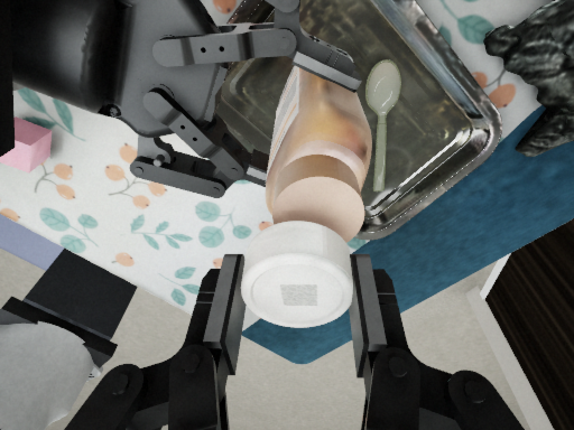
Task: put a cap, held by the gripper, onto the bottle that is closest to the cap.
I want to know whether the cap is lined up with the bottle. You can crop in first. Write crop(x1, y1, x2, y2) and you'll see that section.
crop(210, 180, 400, 370)
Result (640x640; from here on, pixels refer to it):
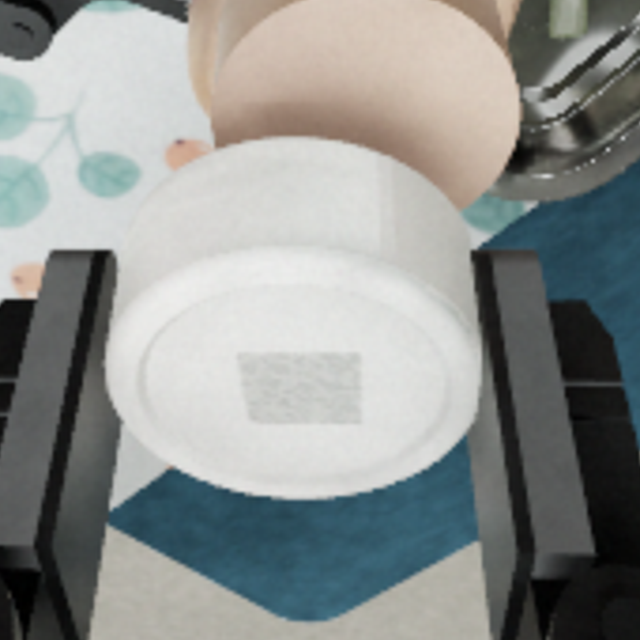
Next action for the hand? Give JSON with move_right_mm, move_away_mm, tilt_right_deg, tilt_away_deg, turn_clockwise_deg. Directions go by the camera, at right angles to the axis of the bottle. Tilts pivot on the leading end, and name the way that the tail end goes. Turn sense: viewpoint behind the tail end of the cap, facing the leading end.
{"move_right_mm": 8.4, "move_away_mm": -12.9, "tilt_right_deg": 1, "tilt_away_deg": -3, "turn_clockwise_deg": 0}
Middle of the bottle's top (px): (364, 123)
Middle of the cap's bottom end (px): (297, 270)
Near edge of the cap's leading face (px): (290, 134)
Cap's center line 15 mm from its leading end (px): (294, 371)
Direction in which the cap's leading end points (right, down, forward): [0.04, -0.63, 0.78]
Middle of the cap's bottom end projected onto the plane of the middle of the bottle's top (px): (297, 207)
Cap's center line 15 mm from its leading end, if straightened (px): (296, 367)
